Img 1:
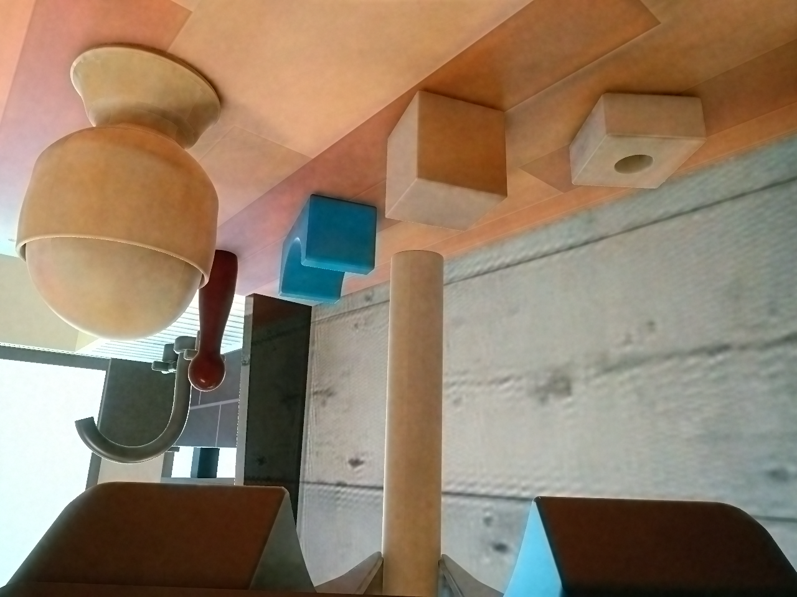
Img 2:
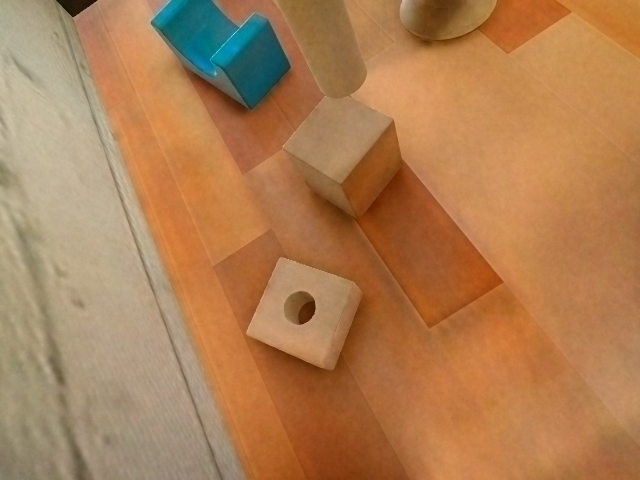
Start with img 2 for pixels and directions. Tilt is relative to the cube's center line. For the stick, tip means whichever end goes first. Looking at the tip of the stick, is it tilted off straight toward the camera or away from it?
Toward
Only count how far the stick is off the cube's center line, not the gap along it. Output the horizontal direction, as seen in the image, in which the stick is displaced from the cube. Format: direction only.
right
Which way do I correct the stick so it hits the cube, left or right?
left
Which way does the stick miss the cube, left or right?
right
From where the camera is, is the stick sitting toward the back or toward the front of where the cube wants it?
back
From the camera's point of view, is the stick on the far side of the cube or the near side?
The far side
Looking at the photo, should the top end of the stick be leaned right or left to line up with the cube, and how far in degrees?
Right, 3.9°
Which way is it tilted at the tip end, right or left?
right
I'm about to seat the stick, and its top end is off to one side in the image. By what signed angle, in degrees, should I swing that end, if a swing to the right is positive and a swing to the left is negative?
3.9°
